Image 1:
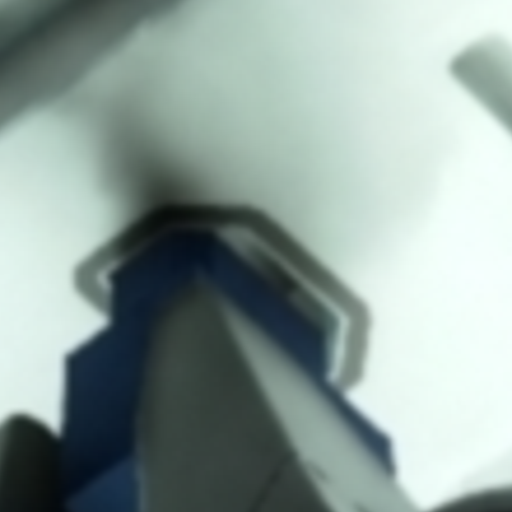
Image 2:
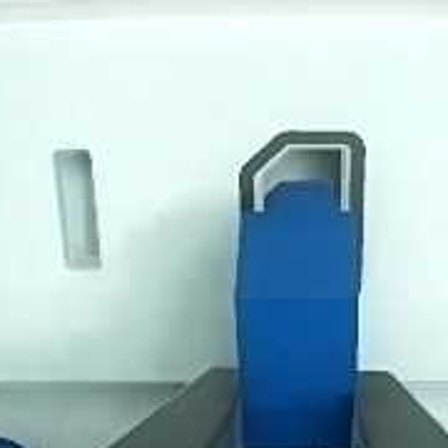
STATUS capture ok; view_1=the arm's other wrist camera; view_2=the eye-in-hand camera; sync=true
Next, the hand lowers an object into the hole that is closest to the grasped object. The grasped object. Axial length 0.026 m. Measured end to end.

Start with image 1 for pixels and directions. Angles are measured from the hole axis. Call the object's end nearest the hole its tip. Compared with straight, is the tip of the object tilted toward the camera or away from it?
The tip is tilted 4° away from the camera.
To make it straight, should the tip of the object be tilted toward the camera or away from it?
The tip should be tilted 4° toward the camera.
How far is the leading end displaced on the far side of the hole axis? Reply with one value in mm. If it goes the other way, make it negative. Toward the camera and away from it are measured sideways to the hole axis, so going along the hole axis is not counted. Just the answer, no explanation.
-1.7
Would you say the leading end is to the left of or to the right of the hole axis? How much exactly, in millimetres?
Left, 0.8 mm
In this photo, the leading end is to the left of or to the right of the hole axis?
Left
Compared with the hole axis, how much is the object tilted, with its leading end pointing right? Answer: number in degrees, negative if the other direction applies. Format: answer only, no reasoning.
3
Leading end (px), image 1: [227, 311]
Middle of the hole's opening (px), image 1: [238, 312]
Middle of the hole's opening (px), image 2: [302, 220]
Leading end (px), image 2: [299, 240]
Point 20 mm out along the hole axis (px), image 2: [301, 308]
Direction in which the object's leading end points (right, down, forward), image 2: [0.03, -0.65, 0.76]
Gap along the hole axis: 1.8 mm
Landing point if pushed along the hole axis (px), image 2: [299, 233]
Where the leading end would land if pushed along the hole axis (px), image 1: [226, 296]
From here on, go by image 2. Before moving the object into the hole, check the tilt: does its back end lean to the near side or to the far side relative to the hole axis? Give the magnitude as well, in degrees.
Far side, 4 degrees
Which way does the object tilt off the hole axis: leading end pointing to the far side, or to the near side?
Near side
